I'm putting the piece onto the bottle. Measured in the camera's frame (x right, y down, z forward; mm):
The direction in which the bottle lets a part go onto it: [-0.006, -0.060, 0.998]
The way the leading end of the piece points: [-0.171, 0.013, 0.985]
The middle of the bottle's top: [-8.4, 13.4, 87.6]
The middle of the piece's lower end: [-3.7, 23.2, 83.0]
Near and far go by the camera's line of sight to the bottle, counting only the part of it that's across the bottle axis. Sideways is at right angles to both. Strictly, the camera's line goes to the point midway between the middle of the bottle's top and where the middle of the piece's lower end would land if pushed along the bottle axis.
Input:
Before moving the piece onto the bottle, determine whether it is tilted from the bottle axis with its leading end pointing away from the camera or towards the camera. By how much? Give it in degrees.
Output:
6° away

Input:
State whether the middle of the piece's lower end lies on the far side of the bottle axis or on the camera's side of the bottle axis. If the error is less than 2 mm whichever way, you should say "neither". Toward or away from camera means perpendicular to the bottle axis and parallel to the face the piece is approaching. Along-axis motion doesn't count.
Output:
Far side

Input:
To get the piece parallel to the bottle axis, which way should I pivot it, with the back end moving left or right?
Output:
Left

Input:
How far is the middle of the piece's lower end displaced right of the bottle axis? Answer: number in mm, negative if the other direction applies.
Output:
6.7
